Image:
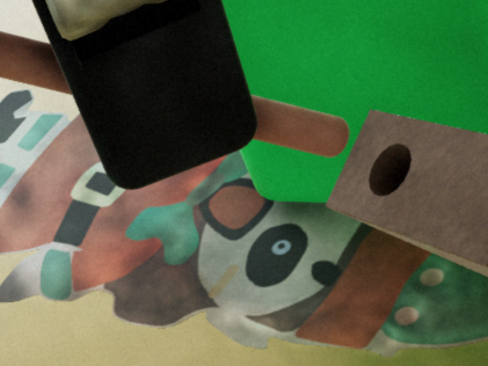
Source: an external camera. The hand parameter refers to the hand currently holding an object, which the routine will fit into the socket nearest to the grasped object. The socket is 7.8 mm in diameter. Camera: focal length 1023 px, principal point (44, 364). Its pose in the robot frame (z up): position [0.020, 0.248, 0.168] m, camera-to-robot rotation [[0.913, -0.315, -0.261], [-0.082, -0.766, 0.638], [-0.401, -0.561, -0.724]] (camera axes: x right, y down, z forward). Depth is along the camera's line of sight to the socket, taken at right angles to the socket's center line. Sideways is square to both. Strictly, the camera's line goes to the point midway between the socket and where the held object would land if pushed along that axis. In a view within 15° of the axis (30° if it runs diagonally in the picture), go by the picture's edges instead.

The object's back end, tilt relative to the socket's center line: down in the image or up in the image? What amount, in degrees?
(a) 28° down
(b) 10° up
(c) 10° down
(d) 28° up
c
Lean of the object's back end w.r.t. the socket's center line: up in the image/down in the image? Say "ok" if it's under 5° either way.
down
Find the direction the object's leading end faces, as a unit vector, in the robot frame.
[0.77, -0.09, -0.63]
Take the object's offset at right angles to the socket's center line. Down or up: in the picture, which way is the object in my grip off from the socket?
up
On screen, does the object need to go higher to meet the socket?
No
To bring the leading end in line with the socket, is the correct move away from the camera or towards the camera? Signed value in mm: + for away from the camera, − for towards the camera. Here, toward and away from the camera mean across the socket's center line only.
-5.0
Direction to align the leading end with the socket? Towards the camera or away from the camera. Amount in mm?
5.0 mm towards
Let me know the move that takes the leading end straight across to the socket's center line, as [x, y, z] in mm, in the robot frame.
[1.0, -5.0, 0.7]
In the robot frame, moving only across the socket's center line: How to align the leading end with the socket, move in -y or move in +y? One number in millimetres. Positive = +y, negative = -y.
-5.0
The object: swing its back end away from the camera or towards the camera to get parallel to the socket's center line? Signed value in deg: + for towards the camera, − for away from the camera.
11
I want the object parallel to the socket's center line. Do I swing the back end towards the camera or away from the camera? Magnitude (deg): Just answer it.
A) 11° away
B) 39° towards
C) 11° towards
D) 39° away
C
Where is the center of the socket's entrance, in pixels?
(389, 169)
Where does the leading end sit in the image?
(344, 139)
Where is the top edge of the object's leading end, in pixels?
(351, 119)
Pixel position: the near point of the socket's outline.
(405, 177)
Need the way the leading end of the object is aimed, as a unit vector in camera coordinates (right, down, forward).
[0.96, 0.18, 0.19]
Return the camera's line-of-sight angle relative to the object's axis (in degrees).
66
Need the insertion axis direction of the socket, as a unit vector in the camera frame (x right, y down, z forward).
[0.87, 0.26, 0.42]
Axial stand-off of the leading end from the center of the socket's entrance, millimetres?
6.0 mm
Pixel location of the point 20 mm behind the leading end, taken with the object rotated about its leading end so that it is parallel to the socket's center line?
(235, 88)
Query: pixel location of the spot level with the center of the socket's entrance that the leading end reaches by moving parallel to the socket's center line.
(374, 154)
